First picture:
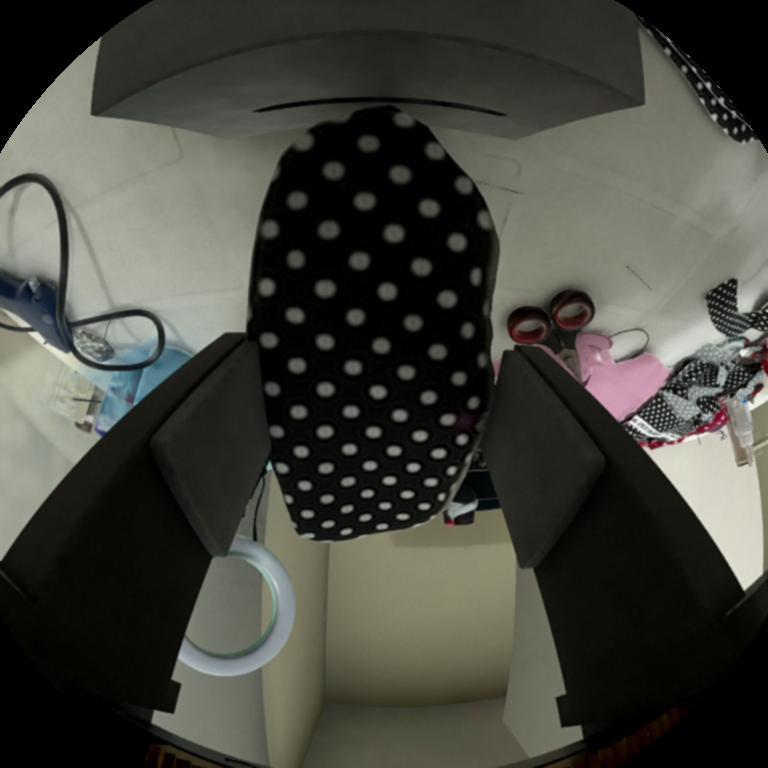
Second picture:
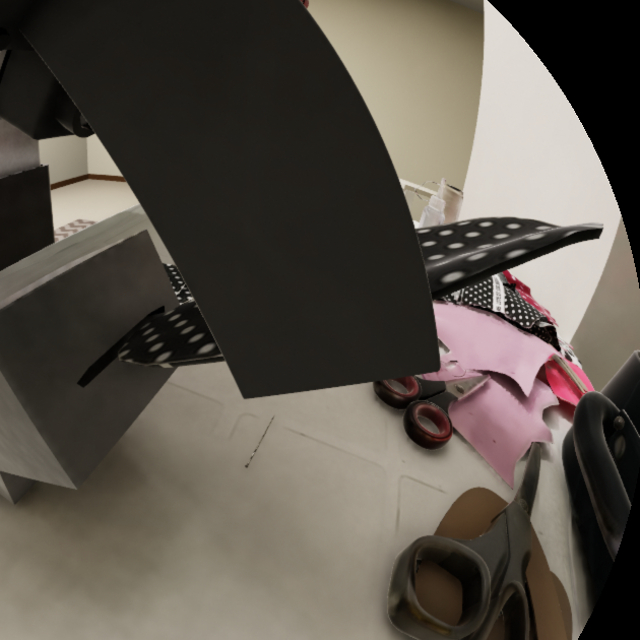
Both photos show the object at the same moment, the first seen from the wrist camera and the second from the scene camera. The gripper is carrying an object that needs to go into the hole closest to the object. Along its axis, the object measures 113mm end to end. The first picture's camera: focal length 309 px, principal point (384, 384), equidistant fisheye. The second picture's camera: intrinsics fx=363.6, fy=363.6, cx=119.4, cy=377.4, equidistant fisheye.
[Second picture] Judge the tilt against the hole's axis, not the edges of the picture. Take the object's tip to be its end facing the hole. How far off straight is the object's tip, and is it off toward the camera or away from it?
2°, away from the camera
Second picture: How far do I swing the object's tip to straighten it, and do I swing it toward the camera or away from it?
2°, toward the camera
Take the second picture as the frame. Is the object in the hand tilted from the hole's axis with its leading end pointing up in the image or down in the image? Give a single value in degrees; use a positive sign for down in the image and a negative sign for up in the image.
5
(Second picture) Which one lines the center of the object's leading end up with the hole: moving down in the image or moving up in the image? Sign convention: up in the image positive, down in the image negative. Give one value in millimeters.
0.0
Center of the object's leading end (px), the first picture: (378, 105)
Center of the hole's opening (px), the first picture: (379, 99)
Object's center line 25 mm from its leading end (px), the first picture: (374, 233)
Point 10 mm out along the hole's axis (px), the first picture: (378, 148)
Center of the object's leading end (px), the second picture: (131, 339)
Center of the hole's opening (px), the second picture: (128, 339)
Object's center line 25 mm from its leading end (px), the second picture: (204, 316)
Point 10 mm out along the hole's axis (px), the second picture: (155, 334)
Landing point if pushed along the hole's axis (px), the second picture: (127, 339)
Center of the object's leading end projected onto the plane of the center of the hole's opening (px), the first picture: (378, 99)
